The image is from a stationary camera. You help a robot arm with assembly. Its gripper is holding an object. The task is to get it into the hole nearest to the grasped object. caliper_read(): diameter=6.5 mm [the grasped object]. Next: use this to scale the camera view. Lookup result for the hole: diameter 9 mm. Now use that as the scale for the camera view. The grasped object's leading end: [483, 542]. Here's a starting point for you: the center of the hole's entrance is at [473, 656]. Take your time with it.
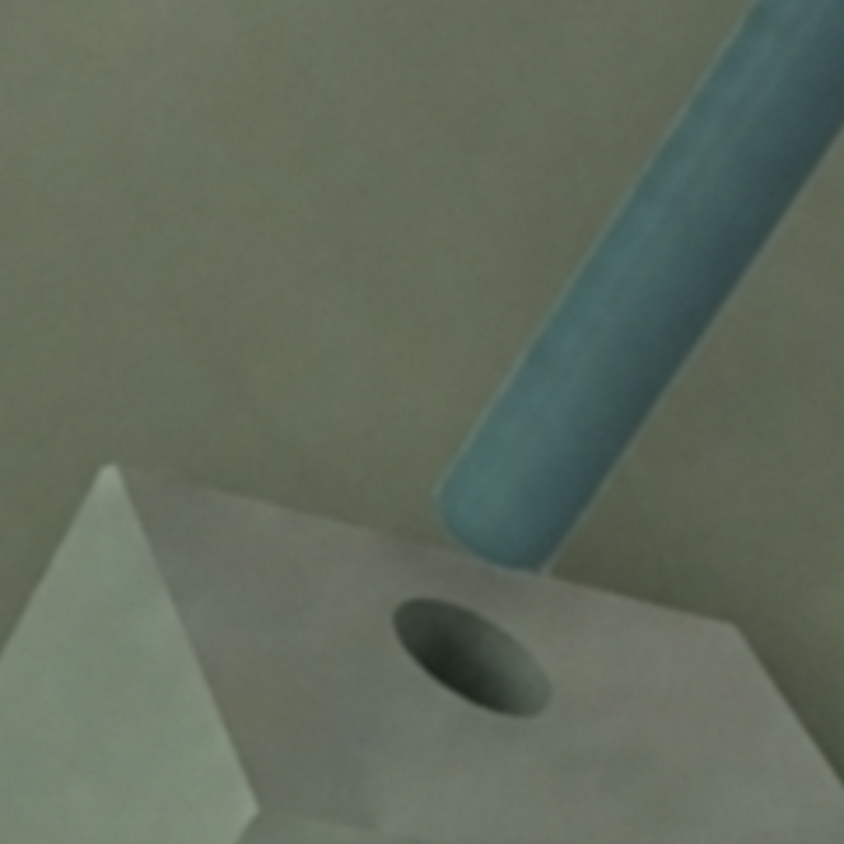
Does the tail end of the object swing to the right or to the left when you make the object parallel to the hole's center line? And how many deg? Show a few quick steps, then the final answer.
Leading end at [483, 542]
20 mm back along its center line: [711, 197]
If it were straight, that would be at [699, 196]
The difference has a component of 11.3 px to the right
At about 22.17 px/mm, that's 11.3 / 22.17 = 0.5 mm
Its tail end leans asin(0.5 / 20) = 1° that way, so its leading end points to the left
So: Left, 1°

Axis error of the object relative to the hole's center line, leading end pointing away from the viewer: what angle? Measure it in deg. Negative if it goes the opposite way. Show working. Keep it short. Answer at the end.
If it were straight, the object would be seen about 66° from end-on
It's seen about 70° from end-on
Its tail end leans 70 - 66 = 4° away from the viewer, so its leading end points toward the viewer
So: -4

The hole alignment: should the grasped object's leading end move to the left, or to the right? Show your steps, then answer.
Leading end at [483, 542], hole at [473, 656]
Gap along the axis ≈ 6.1 mm
Pushed straight in, it lands at [422, 638]
Its miss has a component of 52.2 px to the left
Scale that way ≈ 20.31 px/mm
Offset = 52.2 / 20.31 = 2.6 mm
So: Right

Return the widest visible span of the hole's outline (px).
183 px

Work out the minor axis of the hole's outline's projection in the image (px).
80 px

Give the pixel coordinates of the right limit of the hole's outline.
[550, 705]

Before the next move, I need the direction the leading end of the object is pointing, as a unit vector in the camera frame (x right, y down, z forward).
[-0.52, 0.78, 0.34]

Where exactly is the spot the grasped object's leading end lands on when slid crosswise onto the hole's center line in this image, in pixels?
[534, 561]
